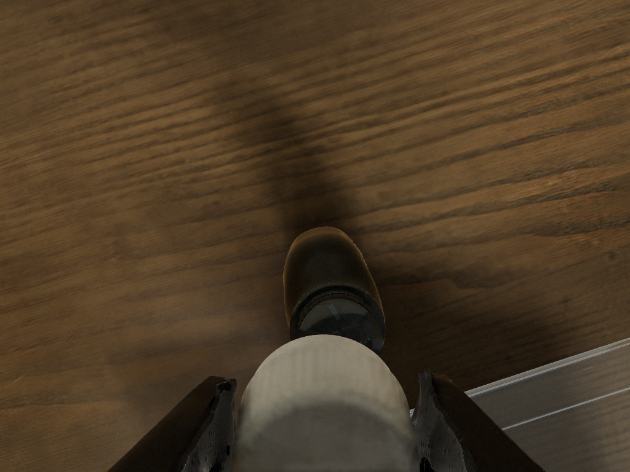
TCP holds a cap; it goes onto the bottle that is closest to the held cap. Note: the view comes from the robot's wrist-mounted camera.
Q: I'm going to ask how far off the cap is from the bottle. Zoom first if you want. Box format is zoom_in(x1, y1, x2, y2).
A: zoom_in(150, 152, 470, 472)
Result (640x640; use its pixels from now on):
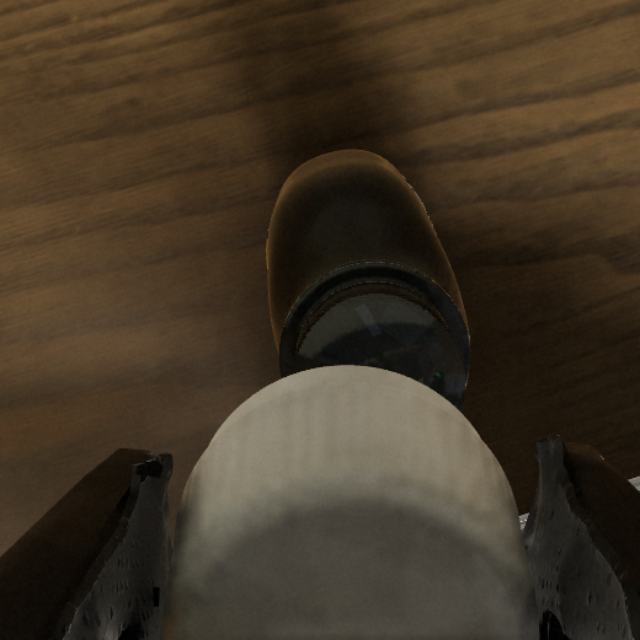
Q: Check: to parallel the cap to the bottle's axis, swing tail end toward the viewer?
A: Yes
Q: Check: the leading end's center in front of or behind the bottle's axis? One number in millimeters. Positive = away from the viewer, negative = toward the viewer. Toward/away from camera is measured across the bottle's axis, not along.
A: -2.2
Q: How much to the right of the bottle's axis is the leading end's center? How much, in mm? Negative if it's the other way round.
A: -5.0
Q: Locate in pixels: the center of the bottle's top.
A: (378, 384)
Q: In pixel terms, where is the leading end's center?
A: (346, 504)
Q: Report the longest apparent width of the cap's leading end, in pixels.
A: 303 px
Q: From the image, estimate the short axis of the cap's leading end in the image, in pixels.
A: 273 px
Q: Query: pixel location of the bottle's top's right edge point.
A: (466, 376)
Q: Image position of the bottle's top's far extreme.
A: (386, 468)
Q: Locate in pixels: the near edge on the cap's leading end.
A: (332, 363)
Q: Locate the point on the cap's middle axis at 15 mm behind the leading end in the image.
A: (350, 601)
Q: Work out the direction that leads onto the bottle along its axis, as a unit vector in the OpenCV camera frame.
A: [0.00, -0.08, 1.00]
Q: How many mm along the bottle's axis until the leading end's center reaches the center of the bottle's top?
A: 46.3 mm
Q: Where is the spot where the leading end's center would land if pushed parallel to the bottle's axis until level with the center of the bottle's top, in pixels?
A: (341, 372)
